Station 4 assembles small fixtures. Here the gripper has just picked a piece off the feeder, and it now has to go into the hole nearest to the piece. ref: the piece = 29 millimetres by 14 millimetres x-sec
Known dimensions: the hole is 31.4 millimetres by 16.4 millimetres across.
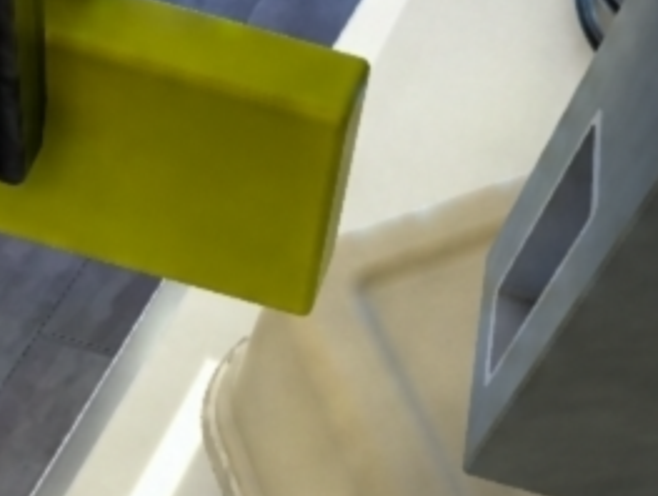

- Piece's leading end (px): (339, 196)
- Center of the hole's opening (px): (538, 257)
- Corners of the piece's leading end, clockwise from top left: (374, 55), (333, 256), (308, 323), (347, 119)
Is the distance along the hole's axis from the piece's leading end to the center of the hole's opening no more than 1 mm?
No
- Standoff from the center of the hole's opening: 26.5 mm
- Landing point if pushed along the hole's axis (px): (546, 260)
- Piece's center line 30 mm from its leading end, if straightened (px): (92, 119)
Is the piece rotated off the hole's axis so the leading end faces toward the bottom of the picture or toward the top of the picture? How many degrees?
Up, 1°
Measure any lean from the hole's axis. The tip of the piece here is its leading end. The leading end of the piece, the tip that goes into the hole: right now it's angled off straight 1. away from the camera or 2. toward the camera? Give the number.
2
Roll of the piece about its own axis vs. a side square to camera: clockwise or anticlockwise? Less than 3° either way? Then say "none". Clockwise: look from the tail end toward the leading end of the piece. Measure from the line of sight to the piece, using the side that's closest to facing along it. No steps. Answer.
Clockwise
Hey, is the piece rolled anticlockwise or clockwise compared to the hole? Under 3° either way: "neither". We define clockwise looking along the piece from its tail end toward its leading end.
Anticlockwise
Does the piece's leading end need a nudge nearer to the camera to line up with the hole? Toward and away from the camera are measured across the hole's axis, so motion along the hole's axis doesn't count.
No
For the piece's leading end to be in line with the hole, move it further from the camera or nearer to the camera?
Further
